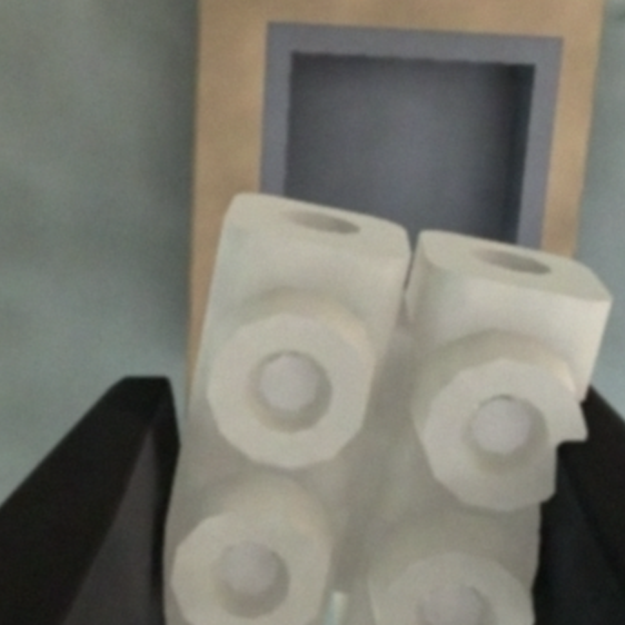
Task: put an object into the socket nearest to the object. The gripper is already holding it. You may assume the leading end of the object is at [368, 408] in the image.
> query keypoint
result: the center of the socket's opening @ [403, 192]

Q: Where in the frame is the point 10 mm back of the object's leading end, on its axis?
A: [371, 473]

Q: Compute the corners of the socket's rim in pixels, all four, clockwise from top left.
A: [290, 51], [535, 64], [508, 325], [277, 314]

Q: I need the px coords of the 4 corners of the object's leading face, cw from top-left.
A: [241, 189], [579, 259], [484, 609], [172, 545]

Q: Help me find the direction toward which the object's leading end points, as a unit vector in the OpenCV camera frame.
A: [0.04, -0.25, 0.97]

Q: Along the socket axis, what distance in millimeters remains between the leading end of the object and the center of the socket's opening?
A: Unclear when looking along the axis: about 48 to 61 mm. A look from the side would settle it.

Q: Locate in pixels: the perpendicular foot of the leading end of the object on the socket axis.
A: [490, 353]

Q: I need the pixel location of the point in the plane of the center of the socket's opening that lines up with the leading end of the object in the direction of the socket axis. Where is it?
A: [330, 226]

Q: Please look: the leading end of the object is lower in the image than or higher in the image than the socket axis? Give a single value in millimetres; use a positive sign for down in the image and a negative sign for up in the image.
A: 3.5

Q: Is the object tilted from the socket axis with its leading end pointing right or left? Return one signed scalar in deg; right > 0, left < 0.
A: 3.4

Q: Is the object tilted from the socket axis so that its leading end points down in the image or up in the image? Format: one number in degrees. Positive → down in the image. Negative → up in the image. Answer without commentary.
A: 1.0

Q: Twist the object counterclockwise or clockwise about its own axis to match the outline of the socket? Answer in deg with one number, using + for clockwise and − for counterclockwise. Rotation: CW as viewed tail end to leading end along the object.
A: -8.4

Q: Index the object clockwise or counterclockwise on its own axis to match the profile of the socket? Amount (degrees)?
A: counterclockwise, 8.4°
